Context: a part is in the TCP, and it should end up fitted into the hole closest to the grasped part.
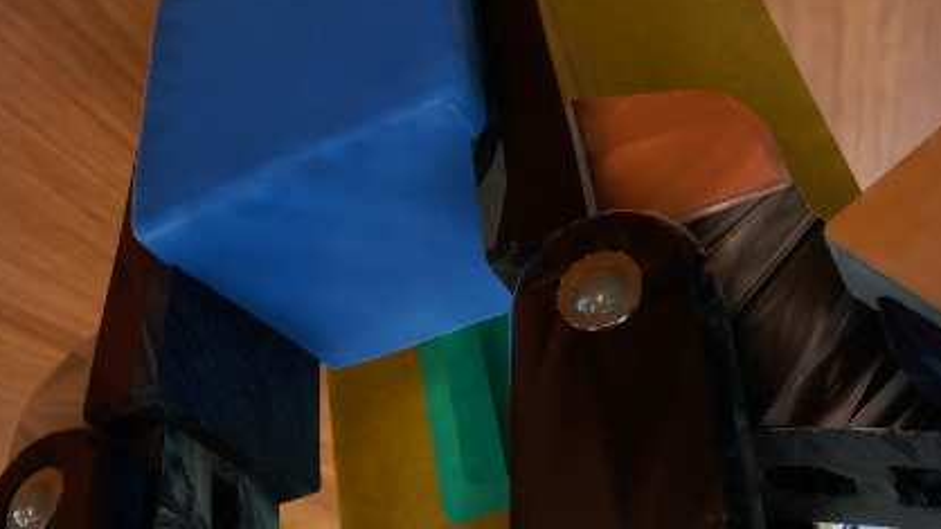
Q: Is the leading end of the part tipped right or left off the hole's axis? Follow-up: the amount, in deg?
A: Right, 1 degree
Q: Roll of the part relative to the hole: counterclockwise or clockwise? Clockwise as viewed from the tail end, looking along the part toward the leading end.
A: Clockwise
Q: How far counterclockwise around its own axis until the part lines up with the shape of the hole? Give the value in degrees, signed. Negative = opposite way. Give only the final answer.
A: 2
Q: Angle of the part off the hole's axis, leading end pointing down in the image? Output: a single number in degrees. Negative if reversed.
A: 2
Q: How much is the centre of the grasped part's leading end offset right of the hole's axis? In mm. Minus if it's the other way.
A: 0
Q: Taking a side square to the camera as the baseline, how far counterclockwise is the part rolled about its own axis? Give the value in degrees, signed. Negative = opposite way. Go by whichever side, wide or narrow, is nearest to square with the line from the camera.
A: -28
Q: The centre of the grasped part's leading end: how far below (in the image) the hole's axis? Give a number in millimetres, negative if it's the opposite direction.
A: 0
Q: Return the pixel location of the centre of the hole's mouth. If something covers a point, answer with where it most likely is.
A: (557, 324)
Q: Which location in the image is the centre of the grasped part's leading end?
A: (443, 208)
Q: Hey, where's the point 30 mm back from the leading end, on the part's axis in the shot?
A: (277, 32)
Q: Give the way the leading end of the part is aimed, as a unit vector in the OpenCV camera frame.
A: [0.45, 0.49, 0.74]
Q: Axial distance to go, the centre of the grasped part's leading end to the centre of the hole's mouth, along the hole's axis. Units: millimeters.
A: 35 mm
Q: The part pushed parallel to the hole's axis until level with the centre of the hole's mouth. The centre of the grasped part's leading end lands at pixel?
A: (555, 326)
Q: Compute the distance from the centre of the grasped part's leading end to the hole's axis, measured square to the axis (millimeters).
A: 0 mm
